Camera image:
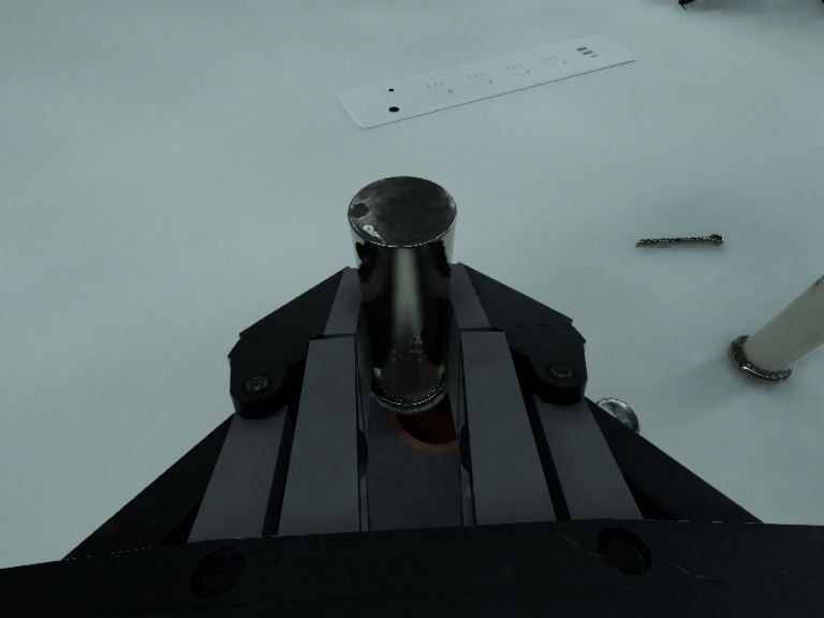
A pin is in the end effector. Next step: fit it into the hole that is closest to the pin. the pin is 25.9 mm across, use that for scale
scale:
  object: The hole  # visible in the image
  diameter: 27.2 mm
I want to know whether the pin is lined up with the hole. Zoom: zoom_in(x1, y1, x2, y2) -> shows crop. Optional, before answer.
zoom_in(210, 130, 630, 550)
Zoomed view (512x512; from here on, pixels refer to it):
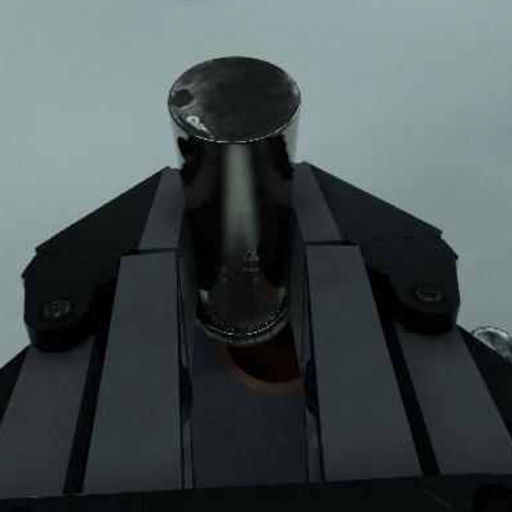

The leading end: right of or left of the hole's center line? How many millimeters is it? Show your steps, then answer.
Leading end at (241, 299), hole at (275, 332)
Gap along the axis ≈ 14.7 mm
Pushed straight in, it lands at (242, 325)
Its miss has a component of 32.9 px left
Scale that way ≈ 3.69 px/mm
Offset = 32.9 / 3.69 = 8.9 mm
Final answer: Left, 8.9 mm

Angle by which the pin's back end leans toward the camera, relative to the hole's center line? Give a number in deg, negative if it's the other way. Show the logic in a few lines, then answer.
If it were straight, the pin would be seen about 28° from end-on
It's seen about 27° from end-on
Its back end leans 28 - 27 = 1° toward the camera, so its leading end points away from the camera
Final answer: 1

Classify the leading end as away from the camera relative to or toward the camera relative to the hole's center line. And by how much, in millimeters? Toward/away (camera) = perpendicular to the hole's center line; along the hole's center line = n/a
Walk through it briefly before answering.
Leading end at (241, 299), hole at (275, 332)
Gap along the axis ≈ 14.7 mm
Pushed straight in, it lands at (242, 325)
Its miss has a component of 6.4 px away from the camera
Scale that way ≈ 3.42 px/mm
Offset = 6.4 / 3.42 = 1.9 mm
Final answer: Away, 1.9 mm
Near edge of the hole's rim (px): (274, 382)
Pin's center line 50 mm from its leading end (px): (236, 163)
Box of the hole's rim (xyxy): [224, 288, 325, 382]
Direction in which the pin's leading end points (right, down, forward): [0.01, 0.60, 0.80]
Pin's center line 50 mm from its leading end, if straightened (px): (237, 161)
